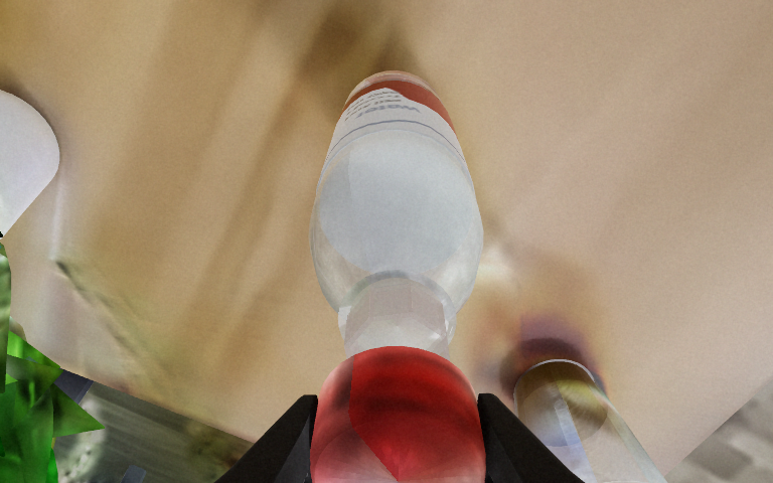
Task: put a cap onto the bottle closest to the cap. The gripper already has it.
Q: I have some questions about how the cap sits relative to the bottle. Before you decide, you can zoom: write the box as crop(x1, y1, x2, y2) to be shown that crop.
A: crop(190, 143, 530, 483)
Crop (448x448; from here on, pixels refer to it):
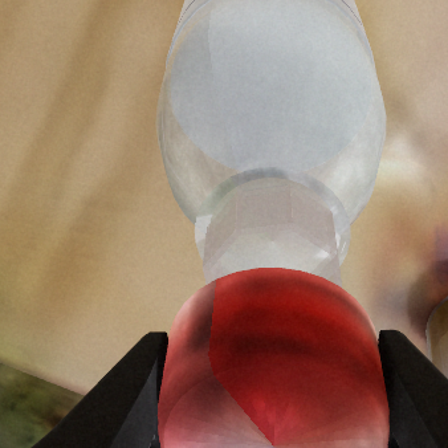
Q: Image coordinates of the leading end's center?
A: [273, 352]
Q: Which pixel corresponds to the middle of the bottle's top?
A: [272, 281]
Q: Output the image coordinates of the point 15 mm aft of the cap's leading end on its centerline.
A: [274, 432]
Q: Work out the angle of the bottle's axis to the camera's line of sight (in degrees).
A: 38 degrees
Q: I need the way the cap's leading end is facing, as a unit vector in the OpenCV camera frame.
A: [0.01, -0.46, 0.89]
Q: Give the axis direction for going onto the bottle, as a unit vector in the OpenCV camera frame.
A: [0.00, -0.45, 0.89]
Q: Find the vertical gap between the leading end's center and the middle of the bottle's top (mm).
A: 26.0 mm
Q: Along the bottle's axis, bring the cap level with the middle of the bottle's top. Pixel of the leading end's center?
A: [271, 250]
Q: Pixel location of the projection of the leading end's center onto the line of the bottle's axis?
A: [275, 386]
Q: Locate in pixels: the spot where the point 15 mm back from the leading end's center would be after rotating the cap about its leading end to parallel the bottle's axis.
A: [274, 432]
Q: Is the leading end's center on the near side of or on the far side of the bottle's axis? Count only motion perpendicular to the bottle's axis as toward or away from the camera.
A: Near side
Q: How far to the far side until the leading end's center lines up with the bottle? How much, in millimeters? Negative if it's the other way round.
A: 7.1
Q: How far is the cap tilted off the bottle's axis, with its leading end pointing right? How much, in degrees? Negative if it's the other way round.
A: 0
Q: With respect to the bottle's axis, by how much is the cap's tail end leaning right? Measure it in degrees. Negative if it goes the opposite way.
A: 0
